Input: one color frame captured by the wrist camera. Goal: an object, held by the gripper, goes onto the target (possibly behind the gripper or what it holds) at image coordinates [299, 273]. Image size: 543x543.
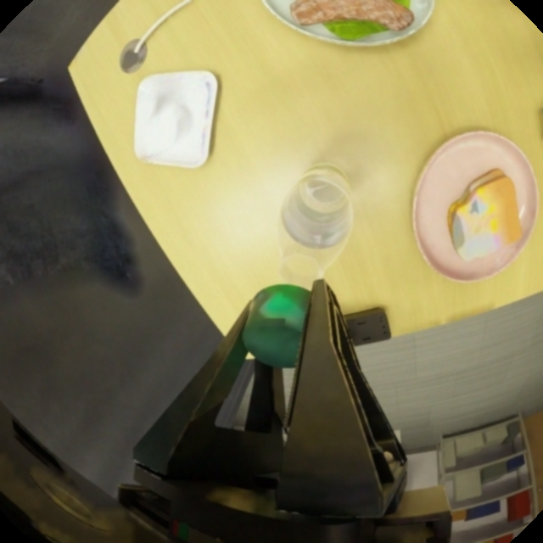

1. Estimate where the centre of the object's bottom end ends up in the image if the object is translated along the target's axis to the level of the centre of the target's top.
[301, 270]

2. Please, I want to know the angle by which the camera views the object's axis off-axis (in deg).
47°

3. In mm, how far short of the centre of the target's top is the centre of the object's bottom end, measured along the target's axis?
35 mm

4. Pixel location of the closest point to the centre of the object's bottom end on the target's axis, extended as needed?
[285, 317]

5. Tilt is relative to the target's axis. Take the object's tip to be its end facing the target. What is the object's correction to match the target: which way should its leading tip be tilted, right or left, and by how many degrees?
Right, 5 degrees

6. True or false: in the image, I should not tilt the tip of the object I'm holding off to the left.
True

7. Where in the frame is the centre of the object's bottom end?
[288, 313]

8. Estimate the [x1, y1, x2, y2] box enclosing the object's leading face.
[251, 284, 326, 337]

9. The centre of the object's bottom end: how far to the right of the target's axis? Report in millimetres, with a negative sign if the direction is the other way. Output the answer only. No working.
0

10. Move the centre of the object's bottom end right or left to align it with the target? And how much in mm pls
0 mm

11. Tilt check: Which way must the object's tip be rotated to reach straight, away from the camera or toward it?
The tip must be rotated 3° away from the camera.

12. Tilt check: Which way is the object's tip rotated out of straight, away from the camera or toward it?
The tip is rotated 3° toward the camera.

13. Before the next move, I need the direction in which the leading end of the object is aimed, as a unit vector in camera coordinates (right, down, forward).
[0.18, -0.60, 0.78]
